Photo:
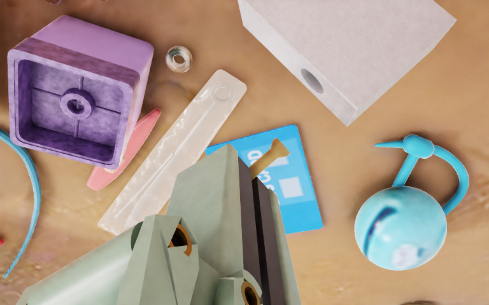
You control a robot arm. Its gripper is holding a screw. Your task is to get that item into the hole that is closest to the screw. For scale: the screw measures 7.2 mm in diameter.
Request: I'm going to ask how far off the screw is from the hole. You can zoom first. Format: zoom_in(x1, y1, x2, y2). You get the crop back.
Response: zoom_in(200, 10, 370, 180)
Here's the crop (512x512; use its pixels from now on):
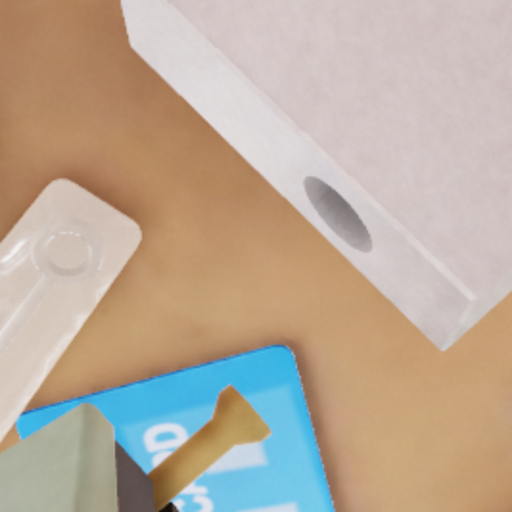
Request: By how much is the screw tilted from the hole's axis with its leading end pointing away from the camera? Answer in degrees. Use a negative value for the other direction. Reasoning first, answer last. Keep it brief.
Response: If it were straight, the screw would be seen about 82° from end-on
It's seen about 86° from end-on
Its tail end leans 86 - 82 = 4° away from the camera, so its leading end points towards the camera
Answer: -4
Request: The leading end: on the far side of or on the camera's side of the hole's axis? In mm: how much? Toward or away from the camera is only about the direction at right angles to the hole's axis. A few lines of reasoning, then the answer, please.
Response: Leading end at [250, 408], hole at [337, 214]
Gap along the axis ≈ 18.0 mm
Pushed straight in, it lands at [371, 300]
Its miss has a component of 32.5 px away from the camera
Scale that way ≈ 2.77 px/mm
Offset = 32.5 / 2.77 = 11.7 mm
Answer: Far side, 11.7 mm
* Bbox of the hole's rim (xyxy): [303, 176, 372, 252]
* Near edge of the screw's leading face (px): [253, 407]
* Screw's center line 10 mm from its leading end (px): [181, 467]
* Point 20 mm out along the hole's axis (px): [189, 347]
